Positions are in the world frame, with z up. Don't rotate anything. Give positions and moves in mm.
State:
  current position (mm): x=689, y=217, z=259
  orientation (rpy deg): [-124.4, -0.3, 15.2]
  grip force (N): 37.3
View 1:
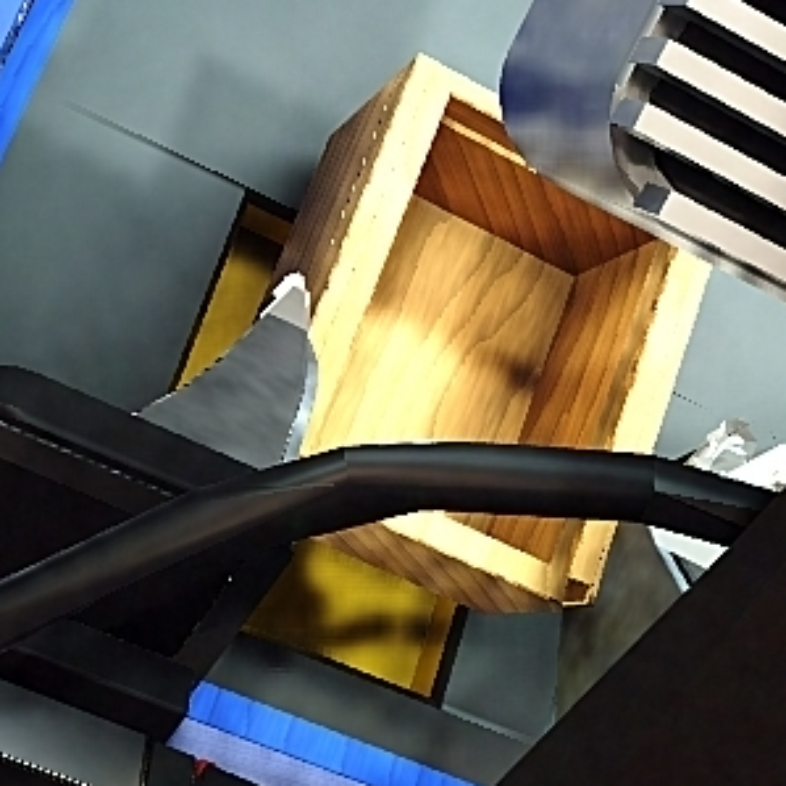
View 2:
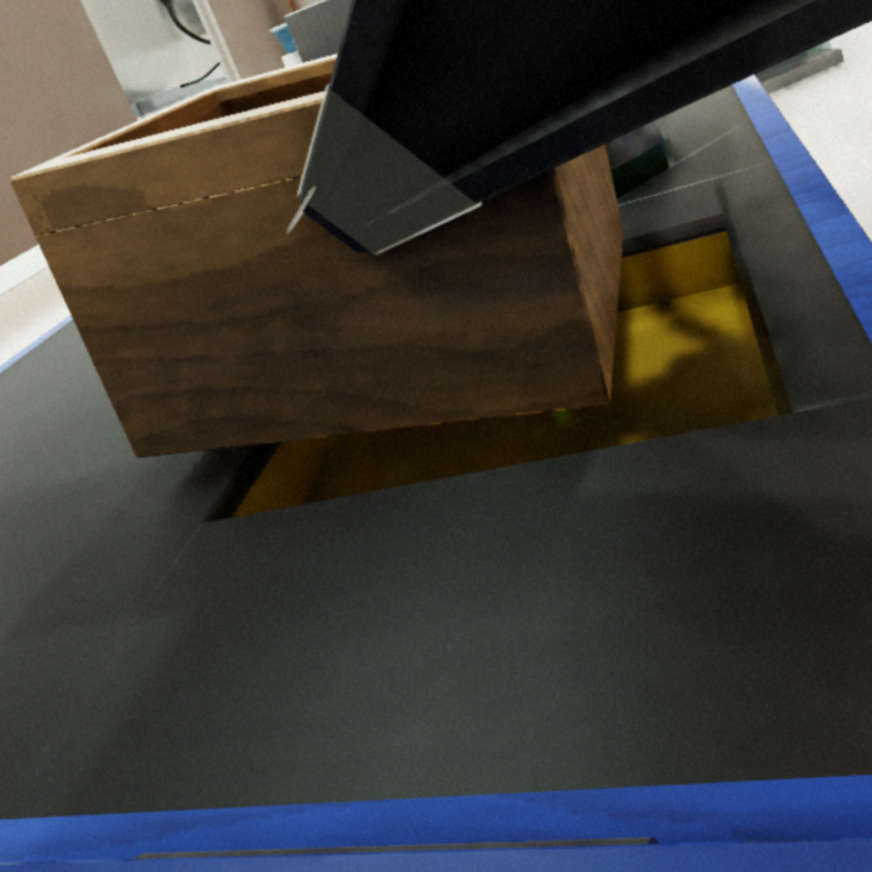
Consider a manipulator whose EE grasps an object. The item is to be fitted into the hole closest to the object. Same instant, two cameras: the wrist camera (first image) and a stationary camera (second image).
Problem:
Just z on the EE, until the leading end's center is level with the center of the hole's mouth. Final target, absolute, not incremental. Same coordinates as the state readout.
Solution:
x=689, y=217, z=256
